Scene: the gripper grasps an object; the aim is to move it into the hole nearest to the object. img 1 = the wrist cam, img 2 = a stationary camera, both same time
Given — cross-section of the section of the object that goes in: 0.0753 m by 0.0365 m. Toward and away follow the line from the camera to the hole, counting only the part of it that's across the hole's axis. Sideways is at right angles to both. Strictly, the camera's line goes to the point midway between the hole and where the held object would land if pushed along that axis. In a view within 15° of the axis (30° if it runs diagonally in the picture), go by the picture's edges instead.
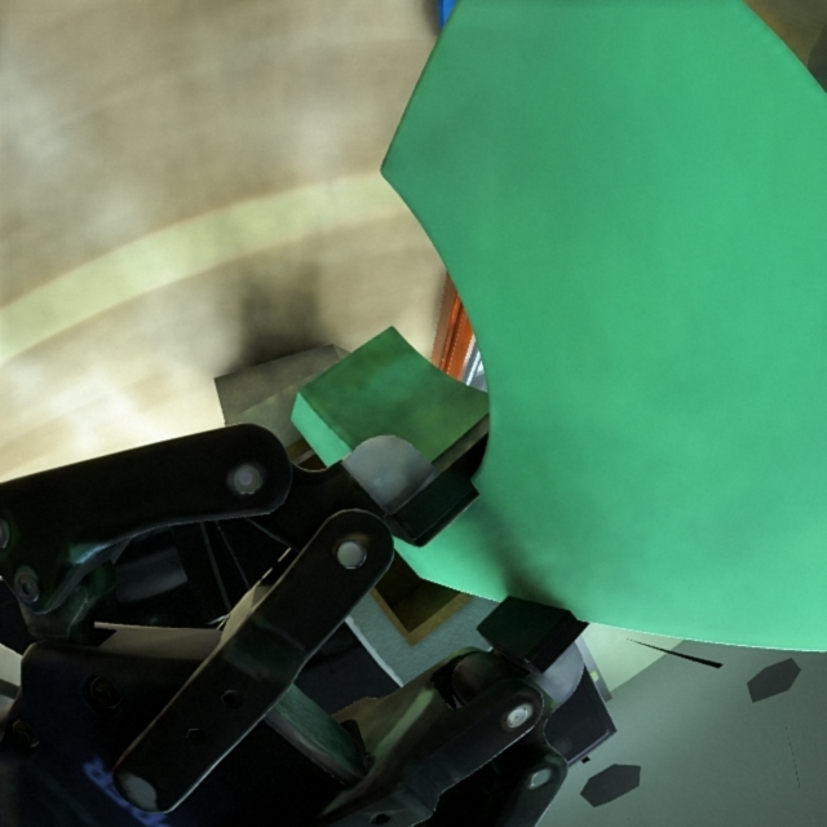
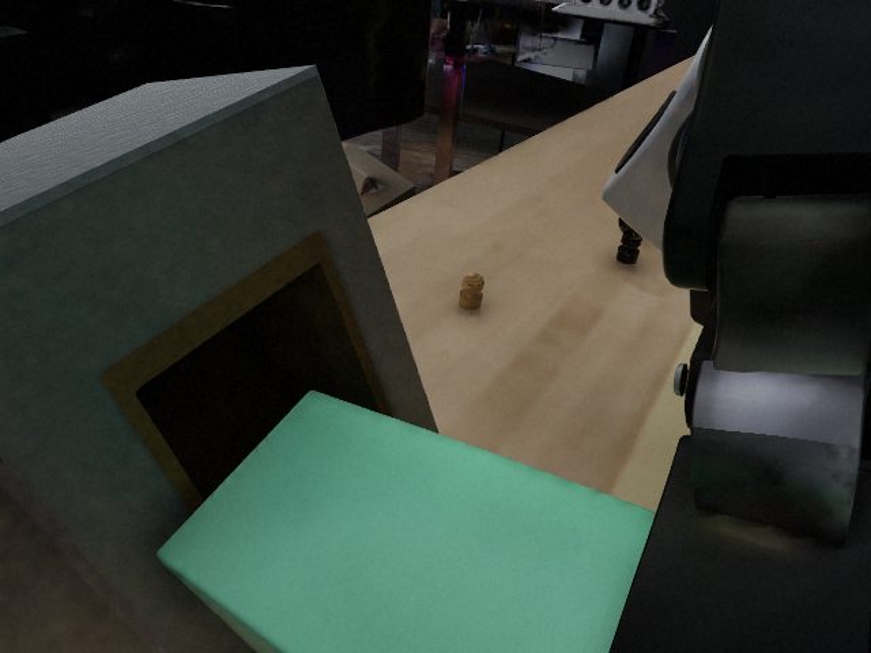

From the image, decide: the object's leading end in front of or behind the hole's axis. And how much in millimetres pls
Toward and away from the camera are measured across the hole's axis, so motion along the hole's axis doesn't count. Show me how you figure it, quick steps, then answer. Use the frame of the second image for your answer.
The second image: leading end at [328, 578], hole at [317, 480]
The first image: leading end at [391, 470], hole at [392, 522]
Let g be the gap along the axis, d the offset away from the second image's camera, and s the offset downward in the second image
s ≈ 14.8 mm
In the second image it looks 10.8 mm out along the axis: 0.73 g + 0.69 d - 0.05 s = 10.8
In the first image it looks -0.3 mm out along the axis: 0.31 g - 0.78 d + 0.54 s = -0.3
Solving: g = 4.2 mm, d = 12.3 mm
Answer: 12.3 mm behind
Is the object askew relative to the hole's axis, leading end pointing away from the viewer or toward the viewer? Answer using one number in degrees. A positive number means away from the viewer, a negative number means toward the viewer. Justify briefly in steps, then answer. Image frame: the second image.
If it were straight, the object would be seen about 51° from end-on
It's seen about 52° from end-on
Its tail end leans 52 - 51 = 1° away from the viewer, so its leading end points toward the viewer
Answer: -1
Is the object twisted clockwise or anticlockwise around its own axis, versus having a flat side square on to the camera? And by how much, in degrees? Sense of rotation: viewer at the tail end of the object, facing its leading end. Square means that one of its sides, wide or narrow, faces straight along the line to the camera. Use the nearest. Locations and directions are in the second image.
12° clockwise
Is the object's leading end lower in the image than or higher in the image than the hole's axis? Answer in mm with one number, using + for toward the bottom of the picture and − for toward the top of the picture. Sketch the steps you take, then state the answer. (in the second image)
Leading end at [328, 578], hole at [317, 480]
Gap along the axis ≈ 4.3 mm
Pushed straight in, it lands at [314, 569]
Its miss has a component of 78.7 px toward the bottom of the picture
Scale that way ≈ 5.31 px/mm
Offset = 78.7 / 5.31 = 14.8 mm
Answer: 14.8
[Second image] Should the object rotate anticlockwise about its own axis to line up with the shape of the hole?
No
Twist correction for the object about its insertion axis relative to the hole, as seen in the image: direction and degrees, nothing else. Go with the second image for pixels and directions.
clockwise 6°
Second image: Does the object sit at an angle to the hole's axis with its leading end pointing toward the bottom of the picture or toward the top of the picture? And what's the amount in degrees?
1° down
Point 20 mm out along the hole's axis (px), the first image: [411, 522]
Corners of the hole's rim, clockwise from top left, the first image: [290, 461], [378, 408], [484, 572], [408, 634]
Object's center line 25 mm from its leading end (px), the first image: [414, 461]
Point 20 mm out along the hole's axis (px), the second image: [390, 517]
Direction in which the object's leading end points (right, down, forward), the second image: [-0.77, -0.18, 0.61]
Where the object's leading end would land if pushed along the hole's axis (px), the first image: [387, 471]
